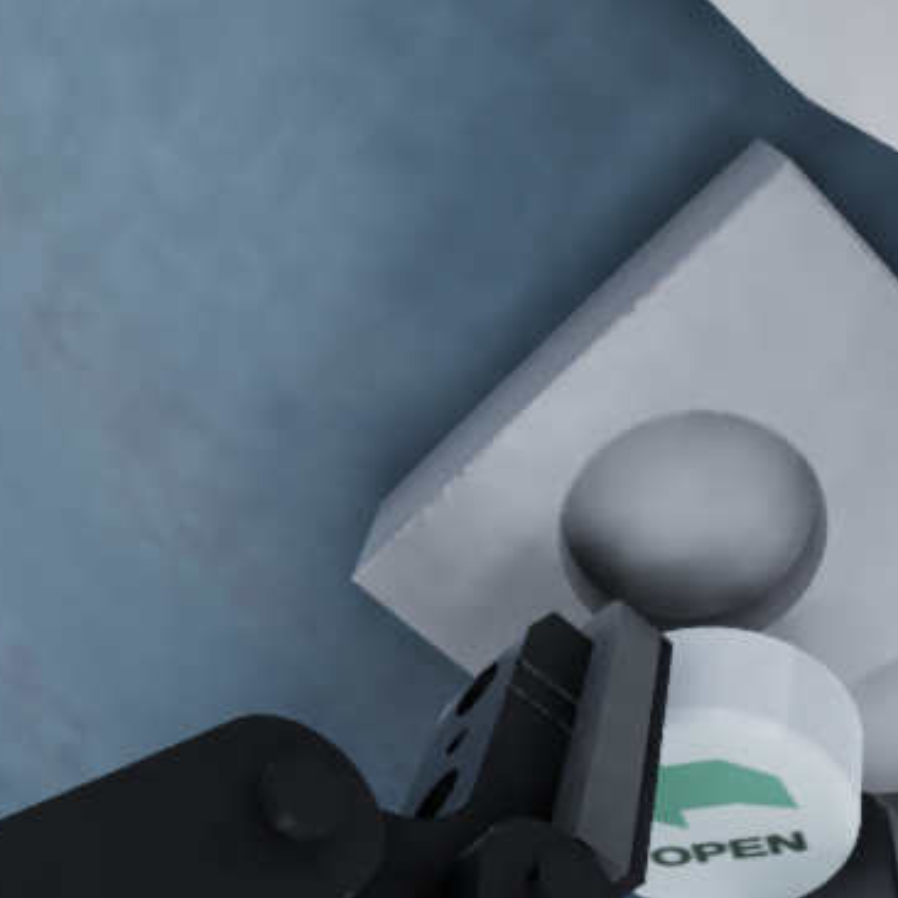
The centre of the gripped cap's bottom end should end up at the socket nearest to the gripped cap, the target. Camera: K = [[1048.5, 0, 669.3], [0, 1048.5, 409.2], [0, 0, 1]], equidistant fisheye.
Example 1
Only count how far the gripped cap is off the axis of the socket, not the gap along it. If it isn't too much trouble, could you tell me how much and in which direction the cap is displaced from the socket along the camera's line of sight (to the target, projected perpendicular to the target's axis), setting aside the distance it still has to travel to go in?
12.0 mm away from the camera

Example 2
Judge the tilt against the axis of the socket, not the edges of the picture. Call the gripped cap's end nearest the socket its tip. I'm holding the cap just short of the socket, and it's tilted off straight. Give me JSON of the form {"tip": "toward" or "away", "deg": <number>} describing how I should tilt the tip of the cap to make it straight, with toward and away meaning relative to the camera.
{"tip": "away", "deg": 2}

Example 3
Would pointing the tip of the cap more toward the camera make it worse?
Yes
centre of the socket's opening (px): (694, 537)
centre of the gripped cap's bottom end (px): (720, 737)
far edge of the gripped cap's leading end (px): (740, 831)
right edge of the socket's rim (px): (827, 511)
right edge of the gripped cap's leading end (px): (862, 729)
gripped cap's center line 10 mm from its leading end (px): (711, 800)
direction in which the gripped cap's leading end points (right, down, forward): [0.14, -0.42, 0.90]
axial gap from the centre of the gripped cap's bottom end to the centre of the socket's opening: 26.5 mm
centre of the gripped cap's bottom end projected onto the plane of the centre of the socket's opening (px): (698, 615)
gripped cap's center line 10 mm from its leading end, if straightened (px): (731, 795)
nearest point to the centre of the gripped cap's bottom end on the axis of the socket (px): (717, 651)
